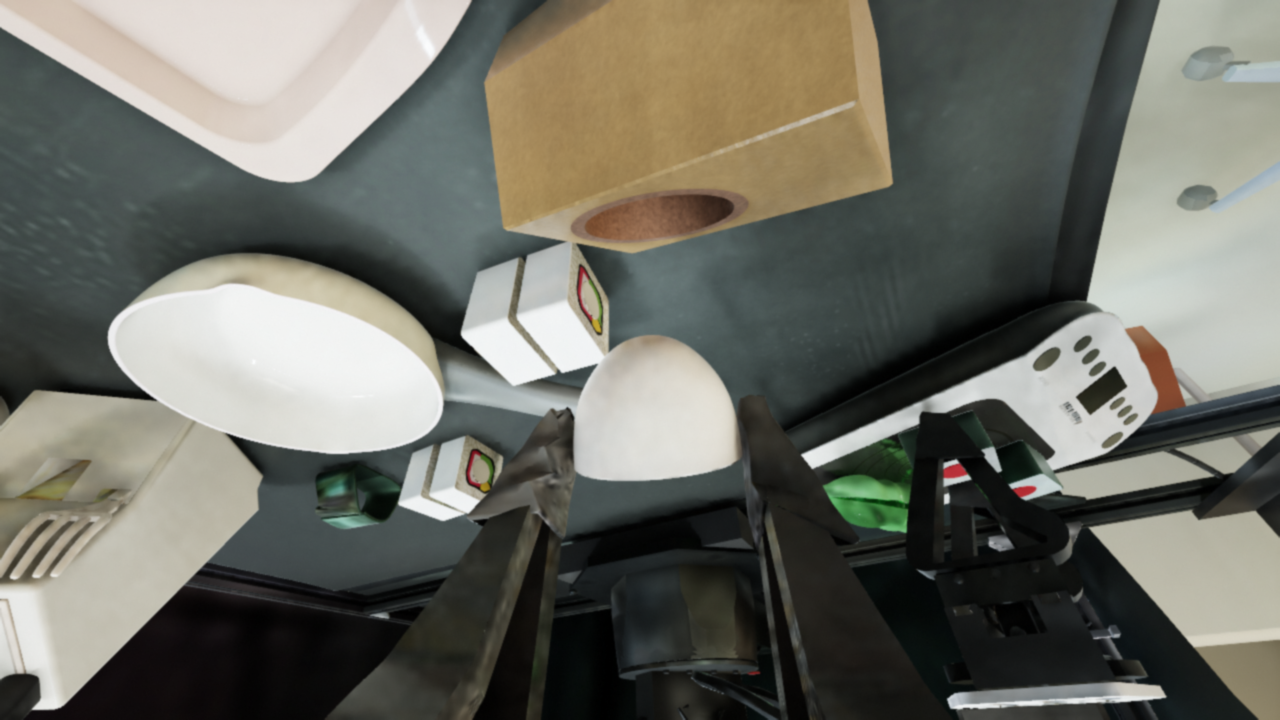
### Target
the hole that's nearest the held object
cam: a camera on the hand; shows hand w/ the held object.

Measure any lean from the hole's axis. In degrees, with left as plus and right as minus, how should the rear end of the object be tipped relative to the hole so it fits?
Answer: -2°

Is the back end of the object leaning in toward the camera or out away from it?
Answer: toward

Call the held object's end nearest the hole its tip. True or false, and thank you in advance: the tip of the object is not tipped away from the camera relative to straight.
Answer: False

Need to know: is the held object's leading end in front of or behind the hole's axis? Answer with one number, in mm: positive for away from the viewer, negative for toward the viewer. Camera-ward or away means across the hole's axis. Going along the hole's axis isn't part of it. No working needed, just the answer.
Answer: -10.7

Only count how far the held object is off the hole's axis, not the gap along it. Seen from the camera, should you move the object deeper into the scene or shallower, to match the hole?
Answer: Deeper

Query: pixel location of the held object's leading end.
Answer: [646, 335]

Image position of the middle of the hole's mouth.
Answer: [658, 220]

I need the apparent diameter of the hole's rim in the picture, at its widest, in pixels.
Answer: 151 px

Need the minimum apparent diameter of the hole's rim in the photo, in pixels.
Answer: 40 px

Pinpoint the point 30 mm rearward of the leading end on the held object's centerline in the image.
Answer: [658, 461]

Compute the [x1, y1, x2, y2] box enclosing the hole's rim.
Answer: [584, 194, 733, 240]

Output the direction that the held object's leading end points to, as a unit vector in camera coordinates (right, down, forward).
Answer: [-0.09, -1.00, 0.03]

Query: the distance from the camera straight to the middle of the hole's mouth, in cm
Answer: 12.6 cm

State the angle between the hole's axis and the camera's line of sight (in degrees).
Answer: 75°

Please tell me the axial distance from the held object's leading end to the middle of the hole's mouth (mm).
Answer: 29.4 mm

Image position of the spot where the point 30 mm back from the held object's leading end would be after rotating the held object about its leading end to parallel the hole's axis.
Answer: [662, 459]

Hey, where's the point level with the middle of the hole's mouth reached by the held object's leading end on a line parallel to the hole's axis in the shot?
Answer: [631, 212]

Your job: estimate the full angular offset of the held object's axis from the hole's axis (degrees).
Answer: 4°

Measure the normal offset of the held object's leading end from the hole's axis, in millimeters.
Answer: 12.5 mm
